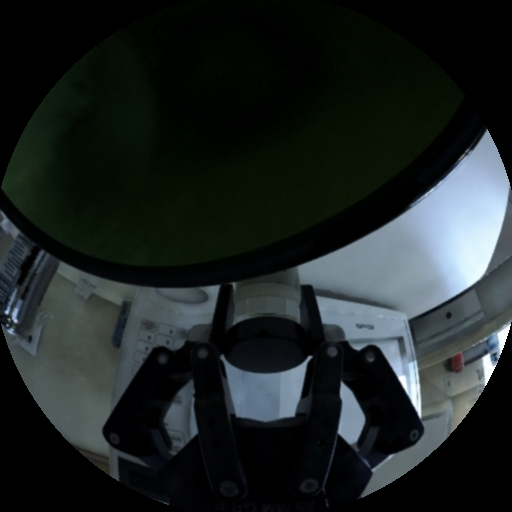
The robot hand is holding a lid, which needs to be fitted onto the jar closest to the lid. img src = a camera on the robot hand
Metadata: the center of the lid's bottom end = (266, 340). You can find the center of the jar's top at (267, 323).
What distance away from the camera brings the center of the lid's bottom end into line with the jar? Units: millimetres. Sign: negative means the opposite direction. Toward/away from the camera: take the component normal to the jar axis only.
+1
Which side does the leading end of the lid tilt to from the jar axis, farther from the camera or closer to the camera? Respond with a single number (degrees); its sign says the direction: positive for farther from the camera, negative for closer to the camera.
+20
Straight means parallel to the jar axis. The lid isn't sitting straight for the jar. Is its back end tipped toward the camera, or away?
Toward
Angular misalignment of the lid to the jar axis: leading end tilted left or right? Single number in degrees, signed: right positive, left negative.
-2
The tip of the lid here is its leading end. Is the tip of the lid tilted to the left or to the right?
The tip is tilted to the left.
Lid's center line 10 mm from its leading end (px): (266, 356)
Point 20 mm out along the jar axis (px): (266, 356)
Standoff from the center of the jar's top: 11 mm
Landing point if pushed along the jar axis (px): (266, 322)
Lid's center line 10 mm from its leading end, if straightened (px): (265, 358)
